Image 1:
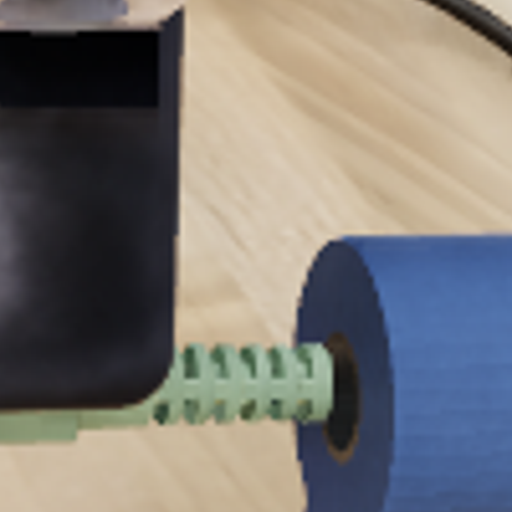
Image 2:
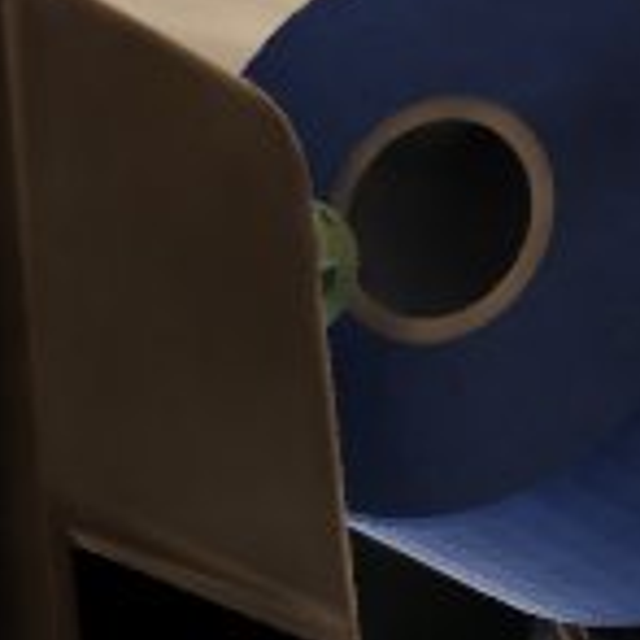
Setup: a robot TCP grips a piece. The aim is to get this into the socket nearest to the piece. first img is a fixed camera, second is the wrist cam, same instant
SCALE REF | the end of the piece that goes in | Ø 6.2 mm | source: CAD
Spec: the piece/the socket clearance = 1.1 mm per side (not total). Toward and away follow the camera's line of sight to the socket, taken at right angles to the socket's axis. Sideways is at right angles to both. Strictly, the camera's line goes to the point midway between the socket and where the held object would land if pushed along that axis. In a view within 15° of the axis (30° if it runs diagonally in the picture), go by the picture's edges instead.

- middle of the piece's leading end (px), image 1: [320, 383]
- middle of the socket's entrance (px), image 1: [339, 397]
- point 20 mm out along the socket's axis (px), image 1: [85, 408]
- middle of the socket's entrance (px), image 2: [437, 218]
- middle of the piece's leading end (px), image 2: [297, 272]
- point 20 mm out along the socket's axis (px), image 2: [178, 48]
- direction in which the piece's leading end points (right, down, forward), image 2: [0.55, 0.33, 0.77]
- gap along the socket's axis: 3 mm
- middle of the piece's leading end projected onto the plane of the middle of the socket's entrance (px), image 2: [335, 295]
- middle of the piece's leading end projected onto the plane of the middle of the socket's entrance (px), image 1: [360, 381]

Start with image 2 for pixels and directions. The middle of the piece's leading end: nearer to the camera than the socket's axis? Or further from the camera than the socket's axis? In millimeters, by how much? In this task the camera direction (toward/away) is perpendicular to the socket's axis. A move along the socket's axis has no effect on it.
further, 2 mm

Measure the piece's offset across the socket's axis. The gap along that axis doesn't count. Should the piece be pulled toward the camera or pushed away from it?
pulled

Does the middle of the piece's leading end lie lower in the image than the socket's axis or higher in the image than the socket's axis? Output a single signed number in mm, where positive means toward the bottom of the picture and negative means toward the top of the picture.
5
